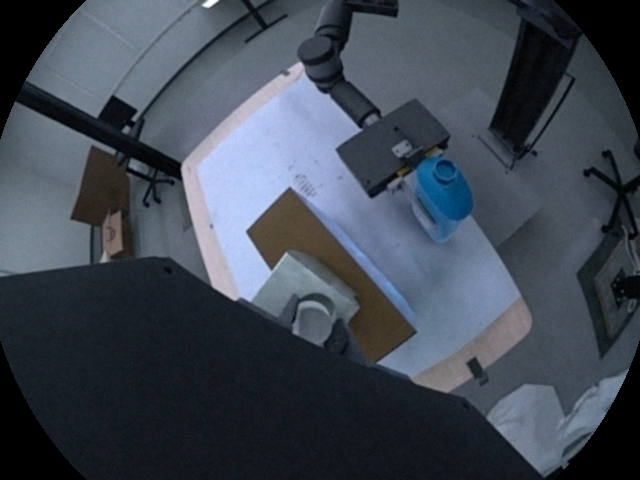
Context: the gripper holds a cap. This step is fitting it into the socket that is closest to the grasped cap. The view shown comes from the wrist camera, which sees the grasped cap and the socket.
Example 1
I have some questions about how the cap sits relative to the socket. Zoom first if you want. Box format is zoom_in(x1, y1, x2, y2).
zoom_in(260, 260, 360, 360)
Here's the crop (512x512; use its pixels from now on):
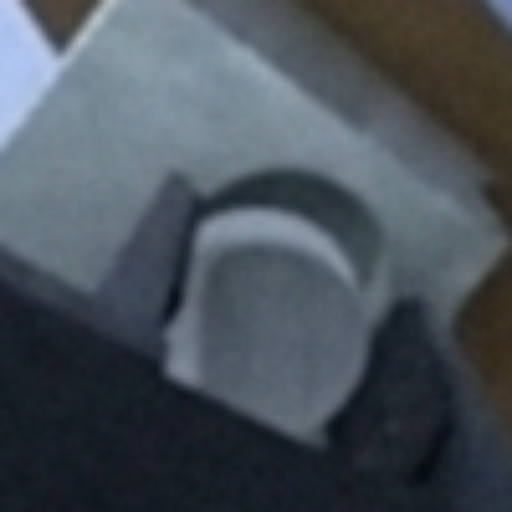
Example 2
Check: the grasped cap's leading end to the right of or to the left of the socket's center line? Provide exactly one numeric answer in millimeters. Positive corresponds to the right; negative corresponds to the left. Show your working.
Leading end at [256, 304], socket at [283, 271]
Gap along the axis ≈ 7.6 mm
Pushed straight in, it lands at [256, 288]
Its miss has a component of 27.1 px to the left
Scale that way ≈ 6.19 px/mm
Offset = 27.1 / 6.19 = 4.4 mm
Final answer: -4.4
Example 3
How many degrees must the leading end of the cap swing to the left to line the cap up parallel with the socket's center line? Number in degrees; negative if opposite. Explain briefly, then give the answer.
Leading end at [256, 304]
20 mm back along its center line: [255, 355]
If it were straight, that would be at [256, 355]
The difference has a component of 1.7 px to the left
At about 7.15 px/mm, that's 1.7 / 7.15 = 0.2 mm
Its back end leans asin(0.2 / 20) = 1° that way, so its leading end points to the right
Final answer: 1
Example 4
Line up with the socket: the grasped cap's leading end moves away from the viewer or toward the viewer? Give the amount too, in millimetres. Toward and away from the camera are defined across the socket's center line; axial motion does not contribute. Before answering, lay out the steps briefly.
Leading end at [256, 304], socket at [283, 271]
Gap along the axis ≈ 7.6 mm
Pushed straight in, it lands at [256, 288]
Its miss has a component of 16.6 px away from the viewer
Scale that way ≈ 5.72 px/mm
Offset = 16.6 / 5.72 = 2.9 mm
Final answer: Toward, 2.9 mm
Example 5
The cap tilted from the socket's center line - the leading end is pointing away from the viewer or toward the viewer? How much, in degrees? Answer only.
0°
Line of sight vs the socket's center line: 19°
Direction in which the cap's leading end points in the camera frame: [-0.03, -0.02, 1.00]
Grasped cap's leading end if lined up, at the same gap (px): [284, 287]
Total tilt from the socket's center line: 1°
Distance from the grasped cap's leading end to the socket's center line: 5.3 mm
